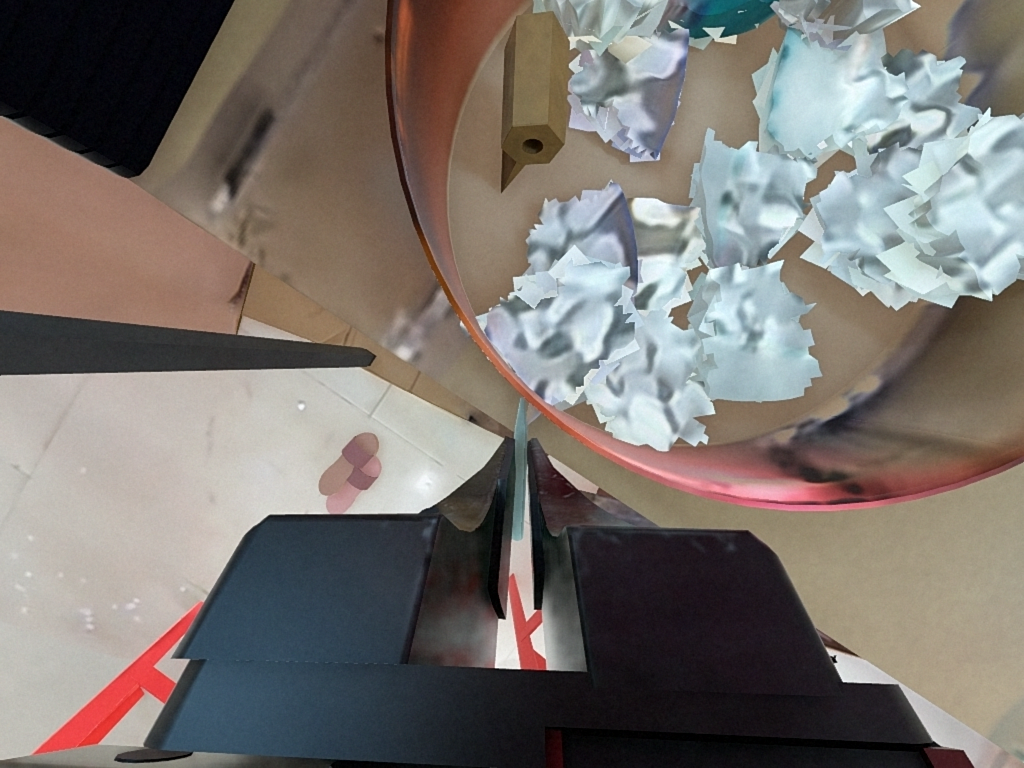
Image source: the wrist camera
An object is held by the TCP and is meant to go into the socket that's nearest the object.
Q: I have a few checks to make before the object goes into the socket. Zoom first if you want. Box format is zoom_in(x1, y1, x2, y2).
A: zoom_in(220, 40, 700, 520)
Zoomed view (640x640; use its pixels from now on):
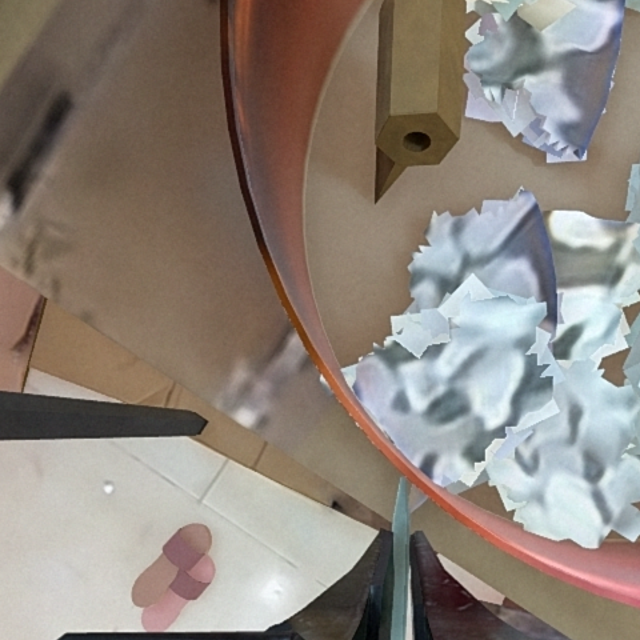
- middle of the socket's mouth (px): x=416, y=142
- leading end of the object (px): x=403, y=477
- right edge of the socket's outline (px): x=431, y=142
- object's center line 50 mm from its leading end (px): x=398, y=601
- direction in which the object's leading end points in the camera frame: [0.03, -0.95, -0.32]
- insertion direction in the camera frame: [0.04, -1.00, -0.07]
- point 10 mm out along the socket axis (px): x=415, y=174
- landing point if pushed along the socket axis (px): x=417, y=136

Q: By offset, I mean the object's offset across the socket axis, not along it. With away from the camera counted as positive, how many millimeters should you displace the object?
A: 2.6 mm

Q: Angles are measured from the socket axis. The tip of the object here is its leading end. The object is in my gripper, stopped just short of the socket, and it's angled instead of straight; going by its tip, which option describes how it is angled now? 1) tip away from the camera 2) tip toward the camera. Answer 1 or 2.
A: 2

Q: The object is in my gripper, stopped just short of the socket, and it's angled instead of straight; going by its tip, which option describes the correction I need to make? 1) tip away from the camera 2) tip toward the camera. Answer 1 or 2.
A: 1

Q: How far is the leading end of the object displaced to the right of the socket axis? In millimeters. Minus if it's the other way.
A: +0.3
